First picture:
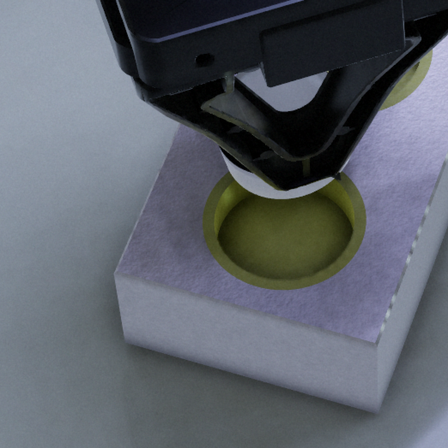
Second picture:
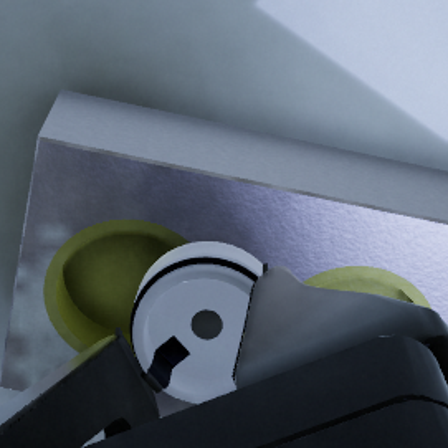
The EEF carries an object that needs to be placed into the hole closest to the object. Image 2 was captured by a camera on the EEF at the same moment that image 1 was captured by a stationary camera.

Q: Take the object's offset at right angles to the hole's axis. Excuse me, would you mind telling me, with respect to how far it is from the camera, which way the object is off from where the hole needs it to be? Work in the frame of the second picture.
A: Too near the camera

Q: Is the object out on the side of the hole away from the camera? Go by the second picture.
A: No

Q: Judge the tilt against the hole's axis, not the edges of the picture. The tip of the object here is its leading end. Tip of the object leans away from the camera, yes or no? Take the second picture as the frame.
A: Yes

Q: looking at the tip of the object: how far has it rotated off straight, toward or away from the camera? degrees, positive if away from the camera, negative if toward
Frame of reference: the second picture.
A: +10.1°

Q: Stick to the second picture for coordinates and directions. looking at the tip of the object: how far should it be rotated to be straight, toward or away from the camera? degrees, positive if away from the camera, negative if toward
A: -10.1°

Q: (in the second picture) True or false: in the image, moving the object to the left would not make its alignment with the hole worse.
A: True

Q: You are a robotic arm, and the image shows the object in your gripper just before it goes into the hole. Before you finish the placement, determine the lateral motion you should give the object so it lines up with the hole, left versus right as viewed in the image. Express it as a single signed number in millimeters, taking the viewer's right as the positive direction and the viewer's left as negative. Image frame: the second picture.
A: -15.0 mm

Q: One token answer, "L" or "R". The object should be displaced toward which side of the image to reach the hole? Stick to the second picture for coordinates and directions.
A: L

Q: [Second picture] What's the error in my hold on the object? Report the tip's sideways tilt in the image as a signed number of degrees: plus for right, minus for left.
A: 3.4°

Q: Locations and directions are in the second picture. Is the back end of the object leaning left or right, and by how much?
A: Left, 3.4°

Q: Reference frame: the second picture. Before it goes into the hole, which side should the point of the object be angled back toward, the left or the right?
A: It should be angled back toward the left.
